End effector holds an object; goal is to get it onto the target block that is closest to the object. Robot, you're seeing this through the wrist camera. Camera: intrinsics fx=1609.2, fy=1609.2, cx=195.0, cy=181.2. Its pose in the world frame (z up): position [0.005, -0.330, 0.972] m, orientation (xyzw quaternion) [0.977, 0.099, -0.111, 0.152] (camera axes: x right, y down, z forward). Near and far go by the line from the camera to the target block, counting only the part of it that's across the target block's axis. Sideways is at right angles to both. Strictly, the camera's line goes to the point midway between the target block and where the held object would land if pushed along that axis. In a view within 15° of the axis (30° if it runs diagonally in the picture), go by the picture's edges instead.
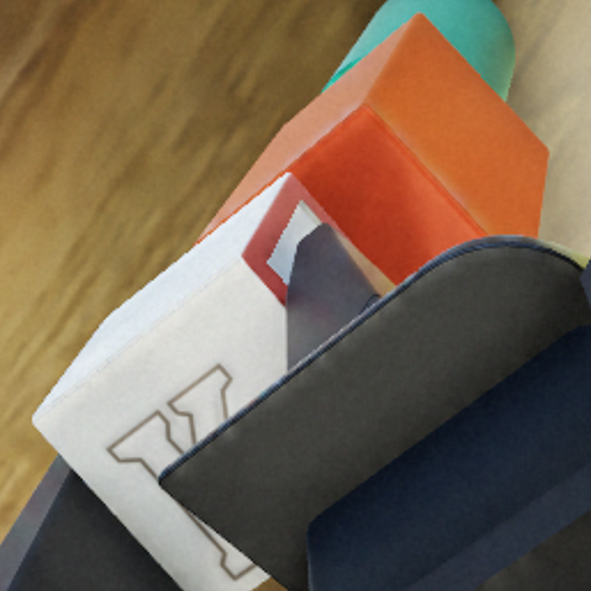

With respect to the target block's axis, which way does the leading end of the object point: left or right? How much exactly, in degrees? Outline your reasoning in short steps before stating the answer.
Leading end at (274, 335)
20 mm back along its center line: (241, 404)
If it were straight, that would be at (236, 403)
The difference has a component of 4.7 px right
At about 9.42 px/mm, that's 4.7 / 9.42 = 0.5 mm
Its back end leans asin(0.5 / 20) = 1° that way, so its leading end points left
So: left, 1°
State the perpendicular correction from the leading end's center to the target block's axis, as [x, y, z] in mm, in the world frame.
[7.3, 8.4, 0.0]
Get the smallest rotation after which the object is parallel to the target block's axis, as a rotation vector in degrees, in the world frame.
[0, -1, 0]
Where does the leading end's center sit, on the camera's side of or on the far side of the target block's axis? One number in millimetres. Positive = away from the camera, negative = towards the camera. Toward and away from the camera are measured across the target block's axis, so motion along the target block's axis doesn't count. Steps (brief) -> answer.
Leading end at (274, 335), target block at (355, 270)
Gap along the axis ≈ 5.3 mm
Pushed straight on, it lands at (283, 319)
Its miss has a component of 76.7 px away from the camera
Scale that way ≈ 7.7 px/mm
Offset = 76.7 / 7.7 = 10.0 mm
So: +10.0
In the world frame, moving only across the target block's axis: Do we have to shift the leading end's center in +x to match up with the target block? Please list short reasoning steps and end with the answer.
Move right ≈ 5.0 mm, along [0.97, -0.25, 0.00]
Move away from the camera ≈ -10.0 mm, along [-0.25, -0.97, 0.00]
x: 5.0 × 0.97 + -10.0 × -0.25 = 7.4 mm
So: yes
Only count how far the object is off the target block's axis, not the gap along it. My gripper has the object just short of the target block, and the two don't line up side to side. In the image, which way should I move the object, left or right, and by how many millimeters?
Right, 5.0 mm
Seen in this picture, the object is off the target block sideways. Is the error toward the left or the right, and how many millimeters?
Toward the left, 5.0 mm
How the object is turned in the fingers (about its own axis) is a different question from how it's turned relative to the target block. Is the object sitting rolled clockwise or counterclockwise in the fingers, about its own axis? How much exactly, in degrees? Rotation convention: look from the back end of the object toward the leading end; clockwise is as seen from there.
clockwise, 1°
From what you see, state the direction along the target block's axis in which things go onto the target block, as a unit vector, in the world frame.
[0.00, 0.00, -1.00]
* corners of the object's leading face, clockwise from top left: (106, 316), (290, 169), (450, 354), (260, 490)
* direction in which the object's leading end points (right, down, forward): [0.22, -0.28, 0.93]
